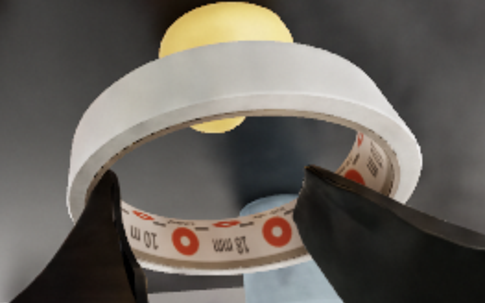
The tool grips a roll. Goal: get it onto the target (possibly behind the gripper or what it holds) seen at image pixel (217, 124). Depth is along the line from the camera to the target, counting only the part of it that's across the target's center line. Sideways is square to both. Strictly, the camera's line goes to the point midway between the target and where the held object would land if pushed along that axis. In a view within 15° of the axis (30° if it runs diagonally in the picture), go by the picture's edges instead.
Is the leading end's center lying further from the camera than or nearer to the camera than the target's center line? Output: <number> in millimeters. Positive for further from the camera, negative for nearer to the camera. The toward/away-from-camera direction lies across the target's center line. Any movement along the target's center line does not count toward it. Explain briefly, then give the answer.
Leading end at [217, 156], target at [217, 124]
Gap along the axis ≈ 14.2 mm
Pushed straight on, it lands at [209, 119]
Its miss has a component of 6.4 px nearer to the camera
Scale that way ≈ 1.74 px/mm
Offset = 6.4 / 1.74 = 3.7 mm
Answer: -3.7
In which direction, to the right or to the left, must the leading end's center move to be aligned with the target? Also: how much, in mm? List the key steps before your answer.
Leading end at [217, 156], target at [217, 124]
Gap along the axis ≈ 14.2 mm
Pushed straight on, it lands at [209, 119]
Its miss has a component of 7.1 px to the left
Scale that way ≈ 3.13 px/mm
Offset = 7.1 / 3.13 = 2.3 mm
Answer: 2.3 mm right
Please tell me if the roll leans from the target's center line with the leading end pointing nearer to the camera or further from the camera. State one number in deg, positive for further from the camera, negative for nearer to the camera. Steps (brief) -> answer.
If it were straight, the roll would be seen about 60° from end-on
It's seen about 54° from end-on
Its back end leans 60 - 54 = 6° nearer to the camera, so its leading end points further from the camera
Answer: 6
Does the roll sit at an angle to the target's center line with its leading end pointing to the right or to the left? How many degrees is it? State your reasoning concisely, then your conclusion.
Leading end at [217, 156]
10 mm back along its center line: [224, 185]
If it were straight, that would be at [224, 187]
The difference has a component of 0.9 px to the right
At about 3.62 px/mm, that's 0.9 / 3.62 = 0.2 mm
Its back end leans asin(0.2 / 10) = 1° that way, so its leading end points to the left
Answer: 1 deg left
